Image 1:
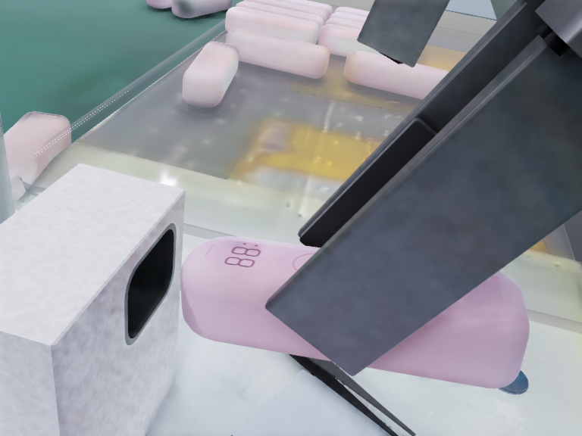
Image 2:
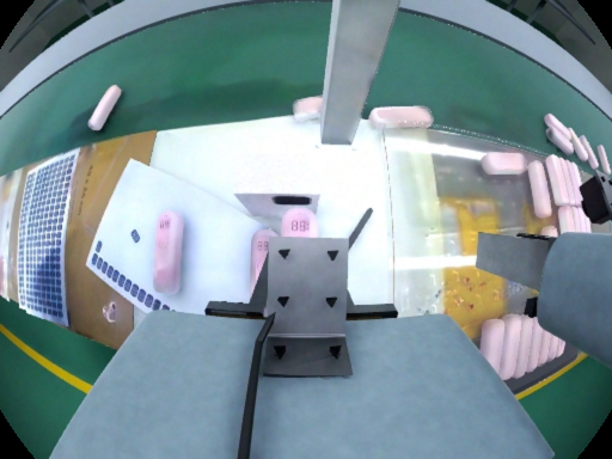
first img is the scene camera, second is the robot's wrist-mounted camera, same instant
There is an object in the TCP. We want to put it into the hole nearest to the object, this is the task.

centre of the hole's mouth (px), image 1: [152, 282]
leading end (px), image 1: [185, 280]
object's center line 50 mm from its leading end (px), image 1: [349, 306]
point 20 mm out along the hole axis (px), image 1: [216, 300]
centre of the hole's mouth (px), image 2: [292, 200]
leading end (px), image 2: [299, 210]
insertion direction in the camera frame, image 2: [0.02, -0.99, 0.17]
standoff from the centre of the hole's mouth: 7.8 mm
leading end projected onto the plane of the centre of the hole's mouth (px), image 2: [300, 201]
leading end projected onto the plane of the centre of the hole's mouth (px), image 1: [161, 274]
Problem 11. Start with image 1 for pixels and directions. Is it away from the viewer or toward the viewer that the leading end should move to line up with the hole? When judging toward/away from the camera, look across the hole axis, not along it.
toward
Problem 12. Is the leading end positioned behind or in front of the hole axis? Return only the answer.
behind
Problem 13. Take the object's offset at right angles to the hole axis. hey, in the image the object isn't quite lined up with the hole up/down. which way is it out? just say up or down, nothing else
up
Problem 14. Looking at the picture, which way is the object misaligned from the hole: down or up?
Up
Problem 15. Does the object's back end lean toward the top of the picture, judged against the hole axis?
yes
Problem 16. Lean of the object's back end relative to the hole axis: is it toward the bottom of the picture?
no
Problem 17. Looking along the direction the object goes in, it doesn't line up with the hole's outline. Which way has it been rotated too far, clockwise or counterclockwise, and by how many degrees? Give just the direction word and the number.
clockwise 5
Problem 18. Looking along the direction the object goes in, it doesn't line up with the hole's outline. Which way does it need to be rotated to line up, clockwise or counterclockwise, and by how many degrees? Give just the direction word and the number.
counterclockwise 5
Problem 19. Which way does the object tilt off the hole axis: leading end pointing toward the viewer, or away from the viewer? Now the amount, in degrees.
away, 5 degrees
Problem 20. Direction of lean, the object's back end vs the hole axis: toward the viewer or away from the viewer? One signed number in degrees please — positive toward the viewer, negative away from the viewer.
5
